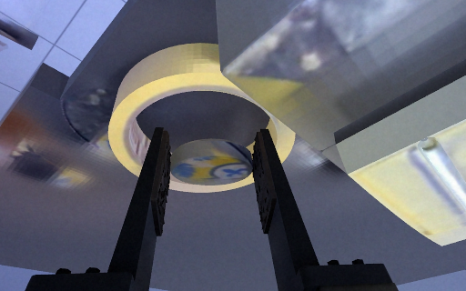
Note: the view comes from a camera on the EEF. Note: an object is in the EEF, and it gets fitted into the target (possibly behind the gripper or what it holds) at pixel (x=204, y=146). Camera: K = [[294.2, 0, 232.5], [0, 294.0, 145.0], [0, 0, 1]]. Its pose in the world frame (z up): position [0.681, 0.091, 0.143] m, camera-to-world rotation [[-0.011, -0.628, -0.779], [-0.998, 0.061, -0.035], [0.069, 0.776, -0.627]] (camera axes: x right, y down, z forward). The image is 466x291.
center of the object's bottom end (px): [211, 154]
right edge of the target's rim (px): [276, 145]
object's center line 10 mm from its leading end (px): [212, 171]
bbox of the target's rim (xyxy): [129, 91, 277, 184]
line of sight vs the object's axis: 66.5°
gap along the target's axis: 4.9 mm
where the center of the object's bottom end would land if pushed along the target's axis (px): [211, 147]

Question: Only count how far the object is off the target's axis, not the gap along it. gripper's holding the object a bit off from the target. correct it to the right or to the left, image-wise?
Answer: to the left

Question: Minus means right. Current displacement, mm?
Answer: -3.8 mm

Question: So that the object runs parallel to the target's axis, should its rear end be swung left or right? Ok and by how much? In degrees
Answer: right, 1.0°

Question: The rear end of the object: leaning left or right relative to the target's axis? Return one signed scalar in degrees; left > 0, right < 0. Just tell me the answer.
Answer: 1.0

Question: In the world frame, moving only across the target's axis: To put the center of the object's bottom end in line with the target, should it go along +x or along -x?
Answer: +x

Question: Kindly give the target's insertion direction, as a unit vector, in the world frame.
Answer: [0.00, 0.00, -1.00]

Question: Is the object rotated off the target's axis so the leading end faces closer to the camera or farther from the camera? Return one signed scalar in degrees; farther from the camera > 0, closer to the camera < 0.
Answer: -13.8

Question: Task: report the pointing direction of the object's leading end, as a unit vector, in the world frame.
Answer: [0.24, -0.03, -0.97]

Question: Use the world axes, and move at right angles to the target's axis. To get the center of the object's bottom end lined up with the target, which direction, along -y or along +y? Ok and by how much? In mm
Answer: +y, 3.8 mm
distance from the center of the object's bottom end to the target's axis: 4.0 mm
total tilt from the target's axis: 13.8°
